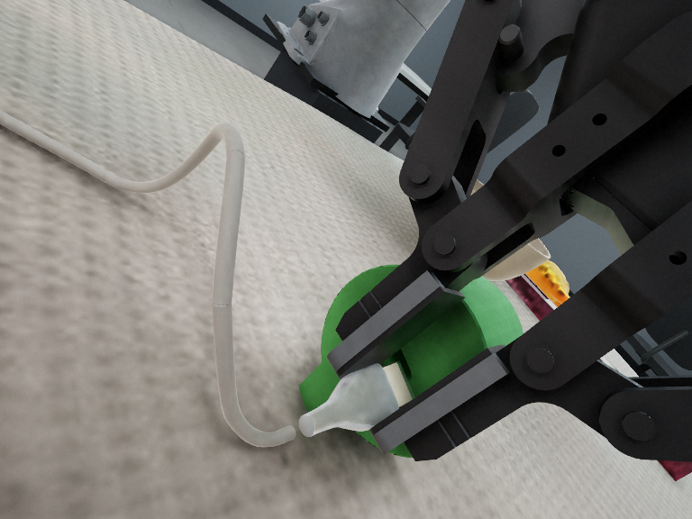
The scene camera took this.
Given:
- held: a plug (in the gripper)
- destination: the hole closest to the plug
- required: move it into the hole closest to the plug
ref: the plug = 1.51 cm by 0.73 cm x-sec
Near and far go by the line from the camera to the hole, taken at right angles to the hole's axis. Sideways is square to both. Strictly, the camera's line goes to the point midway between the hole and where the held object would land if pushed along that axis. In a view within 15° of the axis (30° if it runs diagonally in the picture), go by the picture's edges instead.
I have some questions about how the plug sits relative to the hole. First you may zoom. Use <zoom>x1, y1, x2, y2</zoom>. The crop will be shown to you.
<zoom>270, 290, 460, 480</zoom>
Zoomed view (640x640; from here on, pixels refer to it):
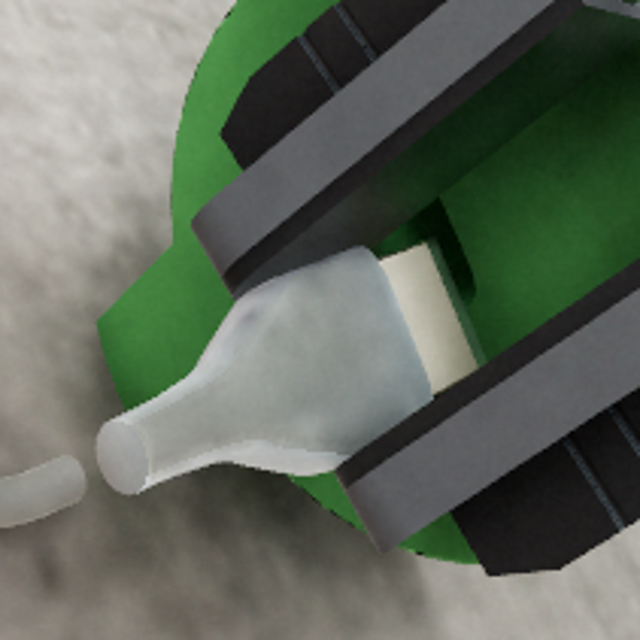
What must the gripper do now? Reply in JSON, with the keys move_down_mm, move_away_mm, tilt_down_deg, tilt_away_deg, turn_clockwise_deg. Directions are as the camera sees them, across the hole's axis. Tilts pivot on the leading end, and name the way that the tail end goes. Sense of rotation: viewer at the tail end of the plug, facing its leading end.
{"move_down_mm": -7.0, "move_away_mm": 2.0, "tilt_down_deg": -1, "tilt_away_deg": -2, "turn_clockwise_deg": -1}
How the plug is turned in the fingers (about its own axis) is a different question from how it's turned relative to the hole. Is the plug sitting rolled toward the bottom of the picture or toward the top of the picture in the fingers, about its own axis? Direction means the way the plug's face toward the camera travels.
Down
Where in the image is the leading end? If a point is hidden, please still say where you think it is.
(449, 304)
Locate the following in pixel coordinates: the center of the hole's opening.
(414, 233)
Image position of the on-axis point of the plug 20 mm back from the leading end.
(326, 362)
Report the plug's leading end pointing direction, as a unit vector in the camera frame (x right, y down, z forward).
[0.60, 0.00, 0.80]
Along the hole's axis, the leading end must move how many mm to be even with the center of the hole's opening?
2.1 mm
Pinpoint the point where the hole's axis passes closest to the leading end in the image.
(403, 237)
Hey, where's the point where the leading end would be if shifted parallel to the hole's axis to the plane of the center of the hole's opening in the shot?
(460, 299)
